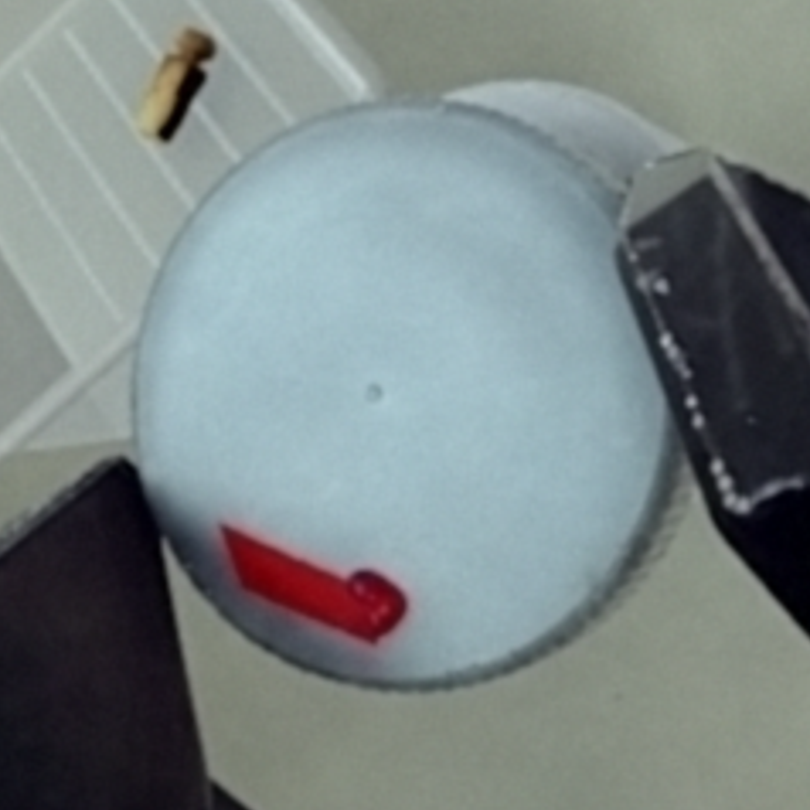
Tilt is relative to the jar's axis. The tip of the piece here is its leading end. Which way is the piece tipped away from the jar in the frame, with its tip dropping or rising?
rising

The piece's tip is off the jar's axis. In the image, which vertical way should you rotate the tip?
Down

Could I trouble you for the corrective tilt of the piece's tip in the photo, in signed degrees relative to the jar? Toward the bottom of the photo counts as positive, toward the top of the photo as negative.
+3°

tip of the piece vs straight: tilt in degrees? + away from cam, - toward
-4°

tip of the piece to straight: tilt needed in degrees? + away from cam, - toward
+4°

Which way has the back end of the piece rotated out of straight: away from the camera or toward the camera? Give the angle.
Away from the camera, 4°

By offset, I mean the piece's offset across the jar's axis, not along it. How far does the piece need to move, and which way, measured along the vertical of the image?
11 mm toward the top

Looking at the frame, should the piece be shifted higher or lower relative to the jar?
Higher
